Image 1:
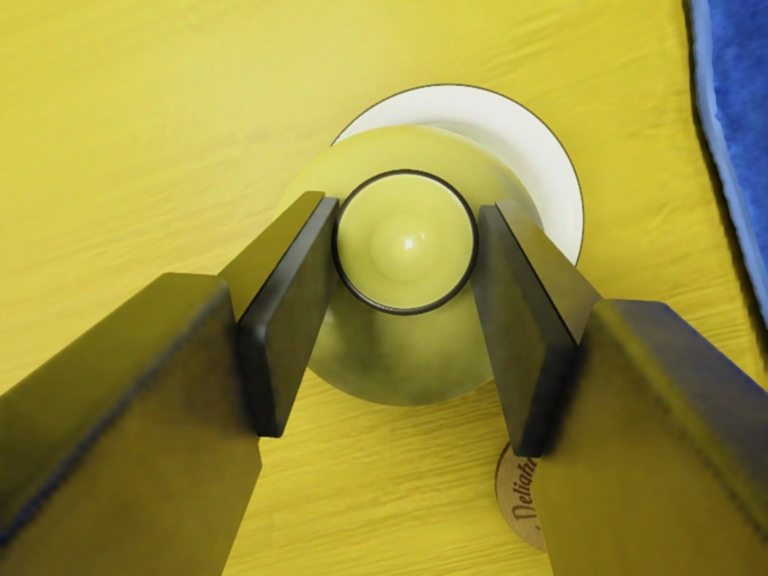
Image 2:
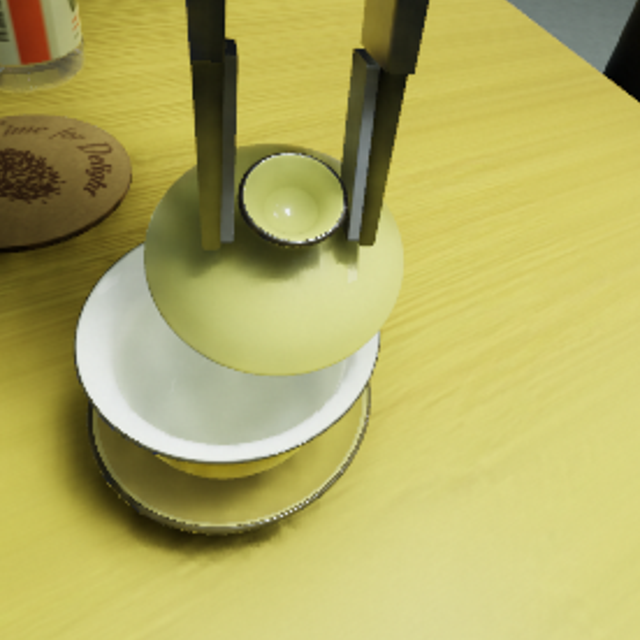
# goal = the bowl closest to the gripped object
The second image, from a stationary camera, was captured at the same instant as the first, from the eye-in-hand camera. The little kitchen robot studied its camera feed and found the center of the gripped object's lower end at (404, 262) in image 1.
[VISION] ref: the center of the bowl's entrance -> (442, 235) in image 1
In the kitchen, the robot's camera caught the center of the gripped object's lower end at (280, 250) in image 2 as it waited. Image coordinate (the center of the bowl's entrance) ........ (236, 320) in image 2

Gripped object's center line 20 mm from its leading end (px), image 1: (404, 251)
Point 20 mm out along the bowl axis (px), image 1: (449, 241)
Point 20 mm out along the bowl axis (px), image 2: (238, 278)
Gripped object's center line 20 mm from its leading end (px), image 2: (289, 218)
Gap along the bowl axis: 25.4 mm
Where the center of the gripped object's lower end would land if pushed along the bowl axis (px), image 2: (275, 303)
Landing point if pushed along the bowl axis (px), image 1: (404, 250)

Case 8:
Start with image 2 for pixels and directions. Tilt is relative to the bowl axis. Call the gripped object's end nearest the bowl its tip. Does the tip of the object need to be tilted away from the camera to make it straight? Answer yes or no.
no

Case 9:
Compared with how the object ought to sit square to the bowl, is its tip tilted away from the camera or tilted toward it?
Away from the camera

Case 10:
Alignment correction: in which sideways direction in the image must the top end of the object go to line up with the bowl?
Left

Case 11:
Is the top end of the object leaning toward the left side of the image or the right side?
Right side

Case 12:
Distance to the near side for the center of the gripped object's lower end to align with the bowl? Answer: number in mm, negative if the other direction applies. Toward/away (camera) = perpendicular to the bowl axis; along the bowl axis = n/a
+7.1

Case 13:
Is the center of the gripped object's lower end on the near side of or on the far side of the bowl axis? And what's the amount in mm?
Far side, 7.1 mm

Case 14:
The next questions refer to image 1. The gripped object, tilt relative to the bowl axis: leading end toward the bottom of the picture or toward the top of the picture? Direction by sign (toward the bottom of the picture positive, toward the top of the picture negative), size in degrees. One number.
+17

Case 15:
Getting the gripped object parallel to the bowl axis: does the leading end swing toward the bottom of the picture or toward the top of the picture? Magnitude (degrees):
Up, 17°
